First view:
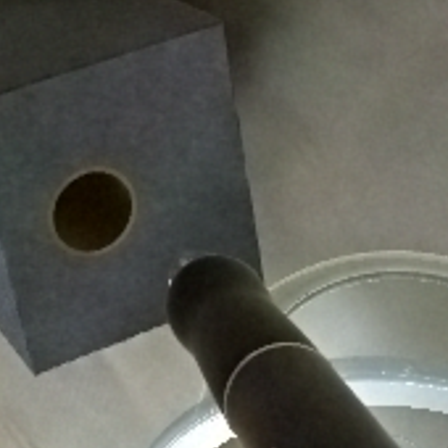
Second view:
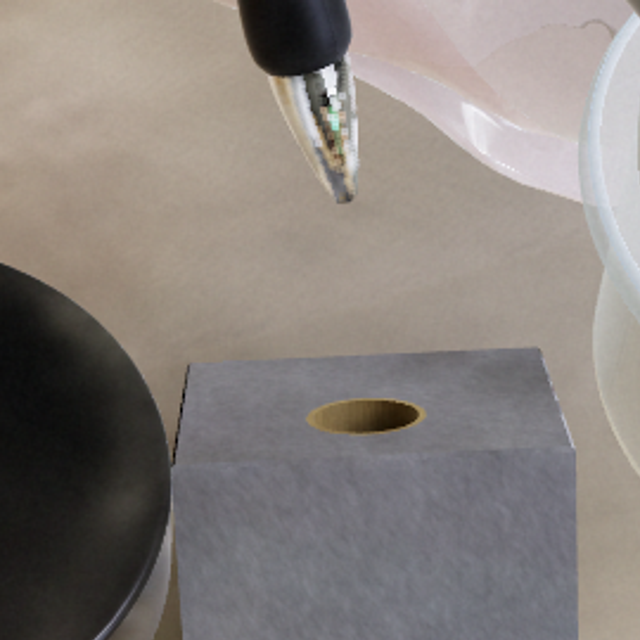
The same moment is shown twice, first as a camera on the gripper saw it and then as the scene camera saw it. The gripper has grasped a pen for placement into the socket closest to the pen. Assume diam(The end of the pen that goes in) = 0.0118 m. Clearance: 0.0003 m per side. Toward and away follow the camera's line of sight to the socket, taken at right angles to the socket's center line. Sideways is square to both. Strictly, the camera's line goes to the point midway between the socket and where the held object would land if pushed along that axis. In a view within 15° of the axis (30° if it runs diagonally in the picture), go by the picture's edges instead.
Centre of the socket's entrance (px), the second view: [366, 416]
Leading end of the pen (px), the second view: [345, 198]
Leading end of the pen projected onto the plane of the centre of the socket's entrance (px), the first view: [109, 197]
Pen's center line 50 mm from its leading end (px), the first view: [276, 391]
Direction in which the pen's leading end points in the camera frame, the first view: [-0.10, -0.29, 0.95]
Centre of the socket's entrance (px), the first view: [93, 212]

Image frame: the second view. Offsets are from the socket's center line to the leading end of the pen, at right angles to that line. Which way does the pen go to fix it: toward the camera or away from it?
Toward the camera, 3.0 mm.

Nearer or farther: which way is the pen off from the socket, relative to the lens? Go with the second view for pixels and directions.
Farther
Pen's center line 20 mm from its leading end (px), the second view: [301, 40]

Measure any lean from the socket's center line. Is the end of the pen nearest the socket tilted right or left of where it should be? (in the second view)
right
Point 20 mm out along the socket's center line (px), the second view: [359, 250]

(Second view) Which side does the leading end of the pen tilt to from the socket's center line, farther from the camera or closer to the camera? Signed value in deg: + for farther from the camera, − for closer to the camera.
14

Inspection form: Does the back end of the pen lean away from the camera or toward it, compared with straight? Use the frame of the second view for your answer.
The back end leans 14° toward the camera.
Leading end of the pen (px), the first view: [185, 261]
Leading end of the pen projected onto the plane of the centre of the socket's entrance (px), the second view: [354, 408]

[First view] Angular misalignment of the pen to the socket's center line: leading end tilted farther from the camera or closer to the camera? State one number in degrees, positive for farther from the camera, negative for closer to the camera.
18

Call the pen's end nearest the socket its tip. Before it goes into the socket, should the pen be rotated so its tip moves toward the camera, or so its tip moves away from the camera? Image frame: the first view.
It should be rotated so its tip moves toward the camera.
